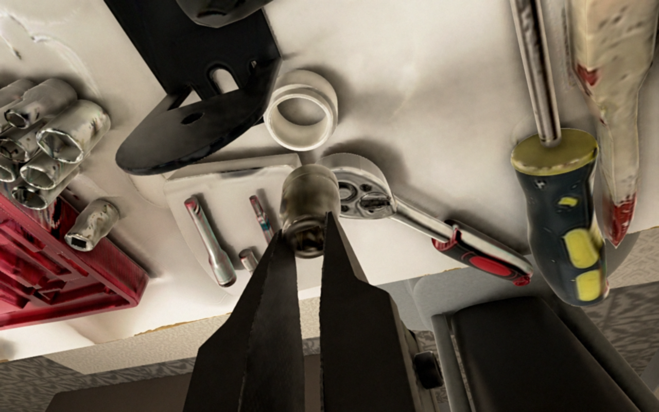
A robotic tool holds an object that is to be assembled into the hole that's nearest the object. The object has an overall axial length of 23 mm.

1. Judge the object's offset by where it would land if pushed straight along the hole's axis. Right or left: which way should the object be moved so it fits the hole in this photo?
left

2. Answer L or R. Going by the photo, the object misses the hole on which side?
R

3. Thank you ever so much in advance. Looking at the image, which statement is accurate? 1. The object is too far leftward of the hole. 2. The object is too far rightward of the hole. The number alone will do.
2

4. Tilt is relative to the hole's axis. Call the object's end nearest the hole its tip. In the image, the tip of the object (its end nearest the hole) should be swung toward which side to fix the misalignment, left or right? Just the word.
right

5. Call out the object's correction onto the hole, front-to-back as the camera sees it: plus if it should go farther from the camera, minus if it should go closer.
-7.5 mm
